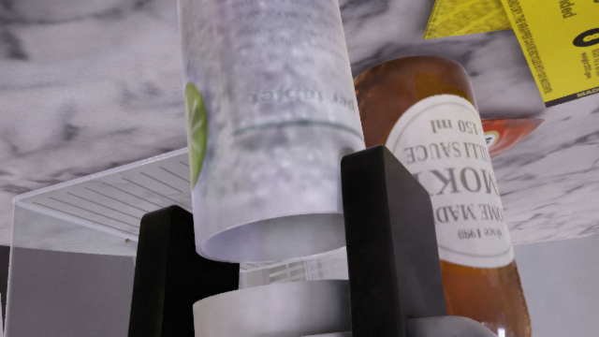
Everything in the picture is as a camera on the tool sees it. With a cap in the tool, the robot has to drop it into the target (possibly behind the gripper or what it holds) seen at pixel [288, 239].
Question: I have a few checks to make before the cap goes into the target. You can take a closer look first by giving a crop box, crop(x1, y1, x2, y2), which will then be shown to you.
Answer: crop(160, 7, 490, 337)
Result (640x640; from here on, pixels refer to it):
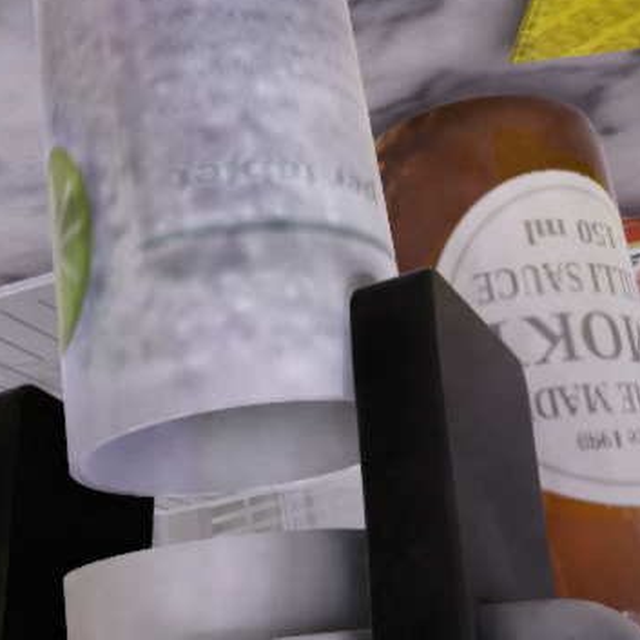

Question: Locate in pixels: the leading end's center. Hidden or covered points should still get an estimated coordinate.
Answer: [231, 561]

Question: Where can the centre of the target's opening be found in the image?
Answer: [249, 451]

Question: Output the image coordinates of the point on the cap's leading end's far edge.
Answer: [235, 581]

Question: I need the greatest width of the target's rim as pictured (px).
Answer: 337 px

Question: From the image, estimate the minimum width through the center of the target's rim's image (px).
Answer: 83 px

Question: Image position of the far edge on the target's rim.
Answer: [251, 488]

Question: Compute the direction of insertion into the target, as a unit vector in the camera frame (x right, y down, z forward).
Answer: [-0.13, -0.93, 0.35]

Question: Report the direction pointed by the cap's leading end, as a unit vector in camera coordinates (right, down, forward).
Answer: [-0.13, -0.94, 0.32]

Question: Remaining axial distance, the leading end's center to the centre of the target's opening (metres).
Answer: 0.008 m

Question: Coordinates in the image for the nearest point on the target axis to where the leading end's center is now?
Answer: [262, 553]

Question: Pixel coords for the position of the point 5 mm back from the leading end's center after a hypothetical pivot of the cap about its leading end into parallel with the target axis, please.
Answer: [238, 623]

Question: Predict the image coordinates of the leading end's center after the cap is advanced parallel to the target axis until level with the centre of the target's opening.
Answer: [219, 462]

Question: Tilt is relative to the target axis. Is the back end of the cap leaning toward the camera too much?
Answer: No

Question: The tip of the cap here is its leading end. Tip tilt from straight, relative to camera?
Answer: 2° toward the camera.

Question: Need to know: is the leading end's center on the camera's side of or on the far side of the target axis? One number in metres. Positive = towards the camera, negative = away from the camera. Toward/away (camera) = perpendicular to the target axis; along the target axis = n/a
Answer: -0.002

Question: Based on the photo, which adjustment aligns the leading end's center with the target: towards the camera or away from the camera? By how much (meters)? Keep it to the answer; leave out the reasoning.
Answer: Towards, 0.002 m
